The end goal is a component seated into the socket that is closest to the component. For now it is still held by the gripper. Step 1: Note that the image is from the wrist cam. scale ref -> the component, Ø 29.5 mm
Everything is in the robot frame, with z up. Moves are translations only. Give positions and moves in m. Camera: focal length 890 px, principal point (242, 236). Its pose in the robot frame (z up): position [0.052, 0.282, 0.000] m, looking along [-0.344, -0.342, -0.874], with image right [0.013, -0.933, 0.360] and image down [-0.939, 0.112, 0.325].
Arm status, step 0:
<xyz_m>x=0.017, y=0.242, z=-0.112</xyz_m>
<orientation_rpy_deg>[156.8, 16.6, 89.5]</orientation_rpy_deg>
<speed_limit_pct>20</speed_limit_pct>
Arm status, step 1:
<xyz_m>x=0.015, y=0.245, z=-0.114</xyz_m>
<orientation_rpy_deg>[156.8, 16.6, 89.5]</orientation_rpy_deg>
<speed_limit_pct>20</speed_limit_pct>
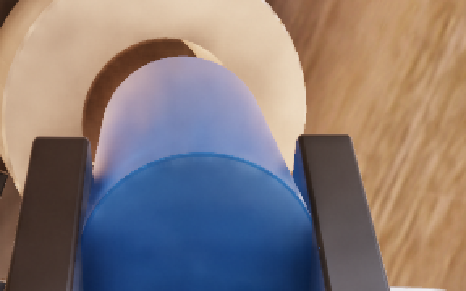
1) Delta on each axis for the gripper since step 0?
x=-0.002, y=0.003, z=-0.002

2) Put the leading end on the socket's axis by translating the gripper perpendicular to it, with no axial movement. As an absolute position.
x=0.015, y=0.245, z=-0.114
